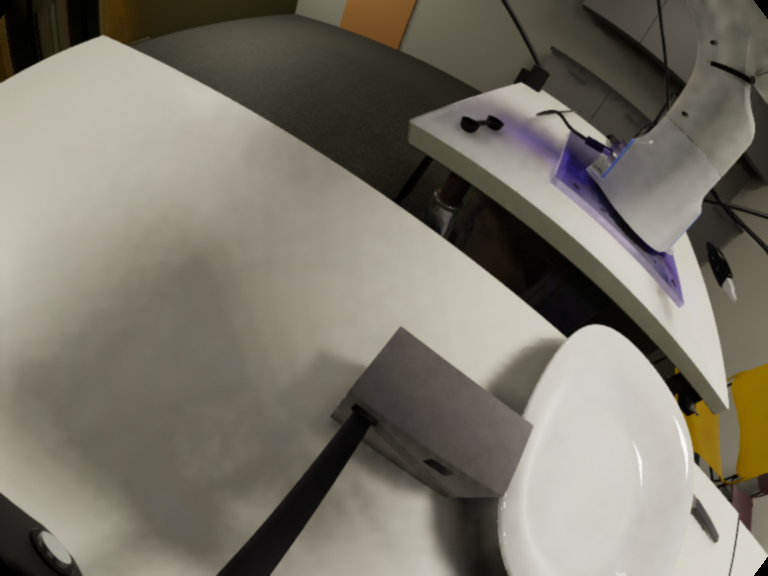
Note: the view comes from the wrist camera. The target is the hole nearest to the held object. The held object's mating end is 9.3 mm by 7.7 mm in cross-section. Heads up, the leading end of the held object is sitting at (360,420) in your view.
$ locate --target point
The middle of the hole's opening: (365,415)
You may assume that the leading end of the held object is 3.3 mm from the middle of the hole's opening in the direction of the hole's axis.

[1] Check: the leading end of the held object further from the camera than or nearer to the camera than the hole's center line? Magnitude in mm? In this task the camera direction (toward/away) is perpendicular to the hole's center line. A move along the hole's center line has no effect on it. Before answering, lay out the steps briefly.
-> Leading end at (360,420), hole at (365,415)
Gap along the axis ≈ 3.3 mm
Pushed straight in, it lands at (365,413)
Its miss has a component of 1.4 px nearer to the camera
Scale that way ≈ 0.74 px/mm
Offset = 1.4 / 0.74 = 1.9 mm
Answer: nearer, 1.9 mm
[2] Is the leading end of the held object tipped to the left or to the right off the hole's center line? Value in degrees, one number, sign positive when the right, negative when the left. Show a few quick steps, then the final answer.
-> Leading end at (360,420)
50 mm back along its center line: (286,520)
If it were straight, that would be at (279,520)
The difference has a component of 5.7 px to the right
At about 3.09 px/mm, that's 5.7 / 3.09 = 1.8 mm
Its rear end leans asin(1.8 / 50) = 2° that way, so its leading end points to the left
Answer: -2
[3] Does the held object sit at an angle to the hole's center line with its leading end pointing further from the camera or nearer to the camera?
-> further
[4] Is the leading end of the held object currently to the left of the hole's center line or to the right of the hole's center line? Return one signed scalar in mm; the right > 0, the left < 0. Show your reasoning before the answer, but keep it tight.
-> Leading end at (360,420), hole at (365,415)
Gap along the axis ≈ 3.3 mm
Pushed straight in, it lands at (365,413)
Its miss has a component of 1.1 px to the left
Scale that way ≈ 2.53 px/mm
Offset = 1.1 / 2.53 = 0.4 mm
Answer: -0.4
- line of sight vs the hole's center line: 73 deg
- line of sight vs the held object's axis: 53 deg
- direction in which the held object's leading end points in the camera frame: [0.39, -0.35, 0.85]
